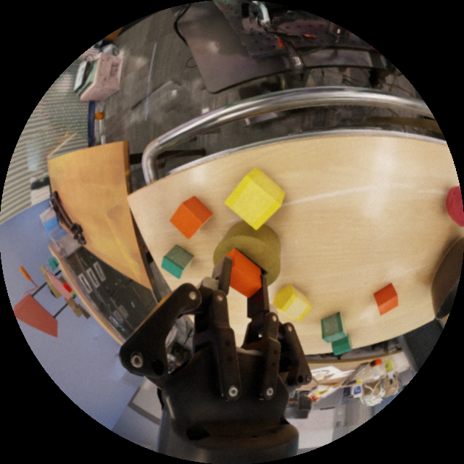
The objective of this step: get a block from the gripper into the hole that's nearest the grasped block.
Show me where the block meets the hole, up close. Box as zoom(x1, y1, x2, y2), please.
zoom(180, 210, 280, 310)
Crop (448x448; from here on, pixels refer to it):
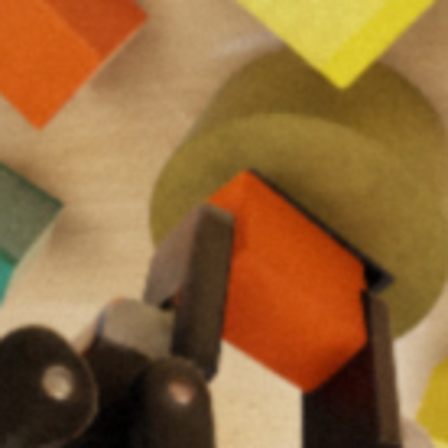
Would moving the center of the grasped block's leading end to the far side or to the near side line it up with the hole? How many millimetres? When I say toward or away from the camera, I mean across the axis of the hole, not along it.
Far side, 6.1 mm
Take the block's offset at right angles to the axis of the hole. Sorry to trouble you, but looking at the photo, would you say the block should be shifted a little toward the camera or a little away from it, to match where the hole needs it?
away
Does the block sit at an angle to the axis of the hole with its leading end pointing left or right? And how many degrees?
Left, 13 degrees
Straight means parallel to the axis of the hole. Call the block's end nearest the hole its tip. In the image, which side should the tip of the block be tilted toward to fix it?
Right
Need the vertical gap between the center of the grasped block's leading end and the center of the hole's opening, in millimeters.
4.7 mm
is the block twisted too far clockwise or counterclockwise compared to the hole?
clockwise
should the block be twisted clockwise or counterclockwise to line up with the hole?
counterclockwise
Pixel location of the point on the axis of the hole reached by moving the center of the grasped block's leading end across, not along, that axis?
x=289, y=265
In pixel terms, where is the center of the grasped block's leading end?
x=276, y=239
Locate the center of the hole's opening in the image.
x=293, y=252
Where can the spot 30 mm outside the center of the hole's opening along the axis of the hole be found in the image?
x=261, y=345
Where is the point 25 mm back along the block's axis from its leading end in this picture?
x=275, y=324
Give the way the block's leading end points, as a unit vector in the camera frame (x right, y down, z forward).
[0.06, -0.50, 0.86]
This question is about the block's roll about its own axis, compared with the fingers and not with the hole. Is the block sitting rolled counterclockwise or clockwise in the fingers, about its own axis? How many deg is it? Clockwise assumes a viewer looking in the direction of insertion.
Clockwise, 9 degrees
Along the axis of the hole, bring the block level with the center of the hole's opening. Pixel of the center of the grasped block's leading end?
x=281, y=226
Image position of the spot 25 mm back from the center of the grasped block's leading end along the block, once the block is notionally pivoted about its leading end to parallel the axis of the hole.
x=246, y=316
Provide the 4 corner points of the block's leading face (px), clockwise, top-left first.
x=185, y=214, x=246, y=166, x=362, y=261, x=302, y=300
